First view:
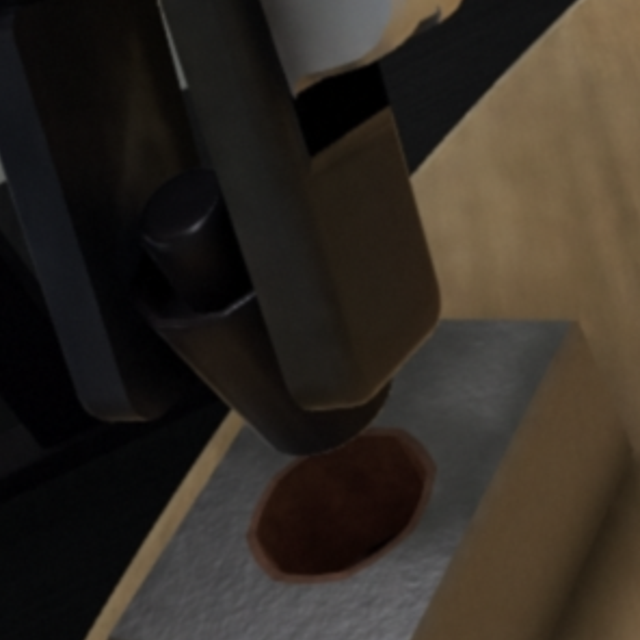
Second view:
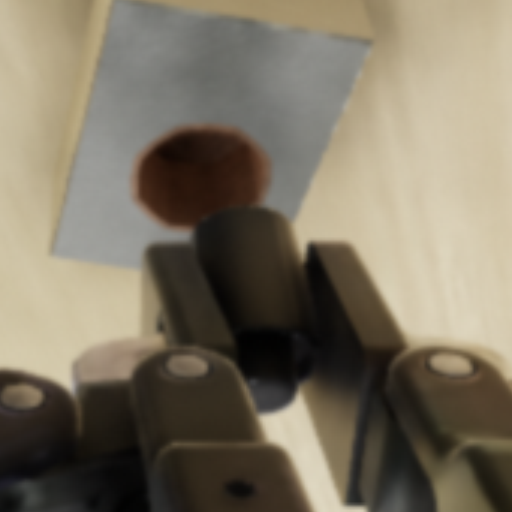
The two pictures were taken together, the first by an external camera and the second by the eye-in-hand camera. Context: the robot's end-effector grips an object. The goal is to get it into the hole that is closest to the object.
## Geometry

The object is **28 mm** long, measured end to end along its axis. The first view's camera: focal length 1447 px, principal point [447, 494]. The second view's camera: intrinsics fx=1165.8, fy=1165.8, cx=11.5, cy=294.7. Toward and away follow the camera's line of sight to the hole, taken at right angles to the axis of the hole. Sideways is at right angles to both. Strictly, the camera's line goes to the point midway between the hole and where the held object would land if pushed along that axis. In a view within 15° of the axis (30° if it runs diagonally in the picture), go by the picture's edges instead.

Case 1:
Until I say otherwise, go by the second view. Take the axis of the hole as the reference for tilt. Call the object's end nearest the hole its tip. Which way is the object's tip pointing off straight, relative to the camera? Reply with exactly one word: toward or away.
toward
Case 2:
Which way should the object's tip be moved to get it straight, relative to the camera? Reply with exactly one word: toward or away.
away
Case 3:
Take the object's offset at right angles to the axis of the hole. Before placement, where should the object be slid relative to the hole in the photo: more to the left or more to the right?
It should be slid more to the left.
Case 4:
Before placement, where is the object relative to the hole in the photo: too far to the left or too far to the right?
It's too far to the right.
